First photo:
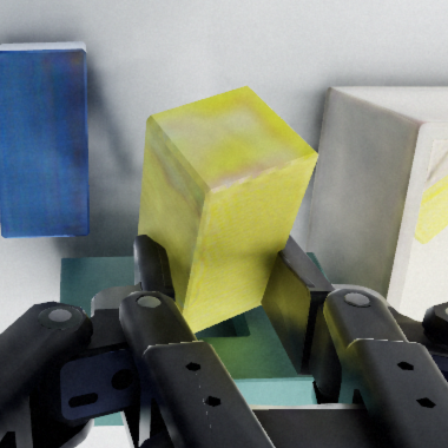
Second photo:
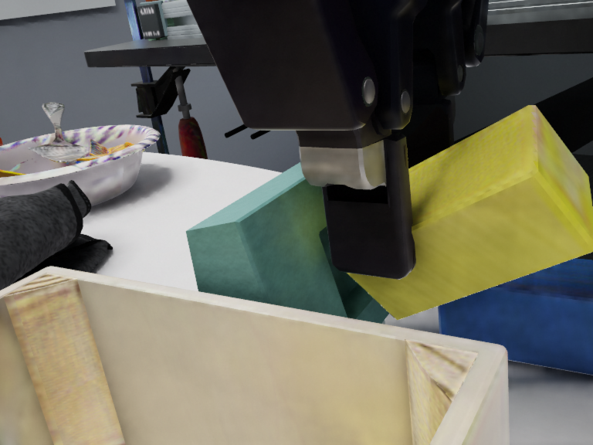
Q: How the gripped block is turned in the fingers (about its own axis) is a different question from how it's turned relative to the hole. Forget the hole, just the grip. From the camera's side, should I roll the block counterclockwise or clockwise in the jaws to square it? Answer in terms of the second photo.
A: clockwise
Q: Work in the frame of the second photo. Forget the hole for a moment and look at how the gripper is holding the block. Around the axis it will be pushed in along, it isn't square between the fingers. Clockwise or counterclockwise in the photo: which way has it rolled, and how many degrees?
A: counterclockwise, 24 degrees
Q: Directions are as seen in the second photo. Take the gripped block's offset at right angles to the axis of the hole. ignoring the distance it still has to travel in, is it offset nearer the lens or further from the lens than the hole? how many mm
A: nearer the lens, 1.8 mm
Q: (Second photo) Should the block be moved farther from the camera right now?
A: Yes
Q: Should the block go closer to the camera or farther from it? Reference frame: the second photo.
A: Farther
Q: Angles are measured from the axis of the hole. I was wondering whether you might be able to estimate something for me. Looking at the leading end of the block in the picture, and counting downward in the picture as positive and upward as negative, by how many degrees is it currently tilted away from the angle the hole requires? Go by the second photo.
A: +14°
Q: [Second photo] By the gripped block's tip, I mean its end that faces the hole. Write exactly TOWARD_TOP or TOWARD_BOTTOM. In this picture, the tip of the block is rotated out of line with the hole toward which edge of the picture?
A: TOWARD_BOTTOM
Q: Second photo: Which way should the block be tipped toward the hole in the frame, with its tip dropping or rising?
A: rising
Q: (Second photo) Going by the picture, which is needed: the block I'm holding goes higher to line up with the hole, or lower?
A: higher
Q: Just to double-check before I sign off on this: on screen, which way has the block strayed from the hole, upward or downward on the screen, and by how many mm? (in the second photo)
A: Downward, 0.7 mm
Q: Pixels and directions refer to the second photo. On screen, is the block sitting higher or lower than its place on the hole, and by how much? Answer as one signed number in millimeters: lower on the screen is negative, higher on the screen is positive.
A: -0.7 mm
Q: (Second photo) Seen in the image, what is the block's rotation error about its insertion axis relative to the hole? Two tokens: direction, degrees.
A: anticlockwise 23
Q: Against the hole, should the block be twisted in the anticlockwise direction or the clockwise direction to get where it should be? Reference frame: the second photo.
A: clockwise
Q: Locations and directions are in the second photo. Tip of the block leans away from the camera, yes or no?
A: Yes
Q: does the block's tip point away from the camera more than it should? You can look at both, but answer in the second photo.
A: yes
